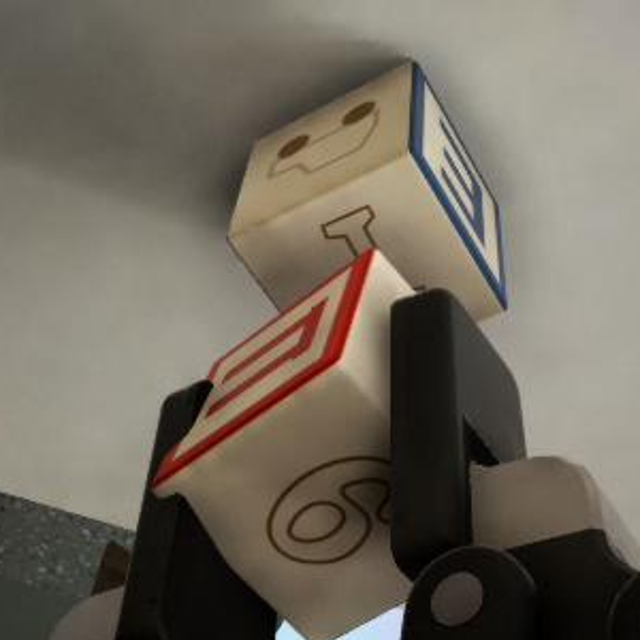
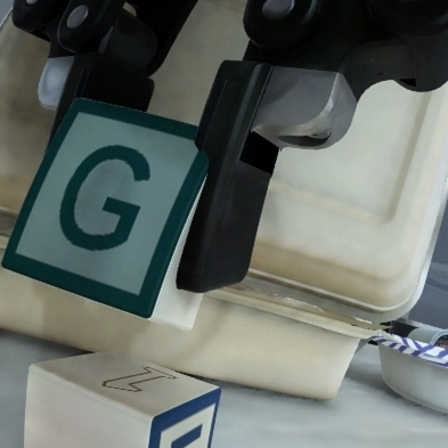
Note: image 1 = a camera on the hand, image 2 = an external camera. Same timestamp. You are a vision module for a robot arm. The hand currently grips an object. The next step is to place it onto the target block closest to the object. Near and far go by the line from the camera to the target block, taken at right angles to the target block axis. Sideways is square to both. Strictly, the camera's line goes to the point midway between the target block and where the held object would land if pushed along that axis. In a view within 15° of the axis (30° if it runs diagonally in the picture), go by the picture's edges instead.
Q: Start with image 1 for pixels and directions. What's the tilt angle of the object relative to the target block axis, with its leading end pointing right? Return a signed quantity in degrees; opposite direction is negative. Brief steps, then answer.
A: Leading end at (361, 383)
20 mm back along its center line: (338, 467)
If it were straight, that would be at (351, 487)
The difference has a component of 14.6 px left
At about 8.23 px/mm, that's 14.6 / 8.23 = 1.8 mm
Its tail end leans asin(1.8 / 20) = 5° that way, so its leading end points right
Answer: 5
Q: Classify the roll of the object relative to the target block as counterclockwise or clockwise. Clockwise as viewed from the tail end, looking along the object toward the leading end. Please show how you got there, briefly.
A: Across its leading end, its midline runs from (289, 305) to (429, 457)
Matched to the target block, that would run from (307, 294) to (411, 466)
So it's rolled about 12° counterclockwise
Answer: counterclockwise
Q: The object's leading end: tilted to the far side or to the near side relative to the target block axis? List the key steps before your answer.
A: If it were straight, the object would be seen about 40° from end-on
It's seen about 32° from end-on
Its tail end leans 40 - 32 = 8° to the near side, so its leading end points to the far side
Answer: far side
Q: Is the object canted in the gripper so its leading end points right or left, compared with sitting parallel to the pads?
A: left
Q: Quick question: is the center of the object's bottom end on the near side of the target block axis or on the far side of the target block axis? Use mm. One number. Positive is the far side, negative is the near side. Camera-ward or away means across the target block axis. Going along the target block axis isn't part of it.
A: 8.8
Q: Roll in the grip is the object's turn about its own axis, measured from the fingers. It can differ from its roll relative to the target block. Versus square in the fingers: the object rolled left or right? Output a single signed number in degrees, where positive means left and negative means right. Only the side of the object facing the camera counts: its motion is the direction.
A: 13
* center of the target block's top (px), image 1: (367, 276)
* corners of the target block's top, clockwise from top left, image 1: (221, 238), (412, 145), (511, 313), (330, 387)
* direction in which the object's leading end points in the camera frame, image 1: [0.18, -0.47, 0.86]
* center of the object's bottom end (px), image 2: (102, 303)
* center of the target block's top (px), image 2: (129, 376)
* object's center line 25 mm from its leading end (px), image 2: (153, 172)
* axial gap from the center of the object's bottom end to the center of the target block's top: 13.1 mm
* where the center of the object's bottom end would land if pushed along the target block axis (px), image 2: (89, 374)
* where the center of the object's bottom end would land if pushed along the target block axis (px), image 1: (366, 326)
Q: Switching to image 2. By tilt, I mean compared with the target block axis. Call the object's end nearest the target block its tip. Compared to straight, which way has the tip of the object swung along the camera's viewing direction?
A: Toward the camera
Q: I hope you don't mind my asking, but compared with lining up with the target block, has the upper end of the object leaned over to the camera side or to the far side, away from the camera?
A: Far side
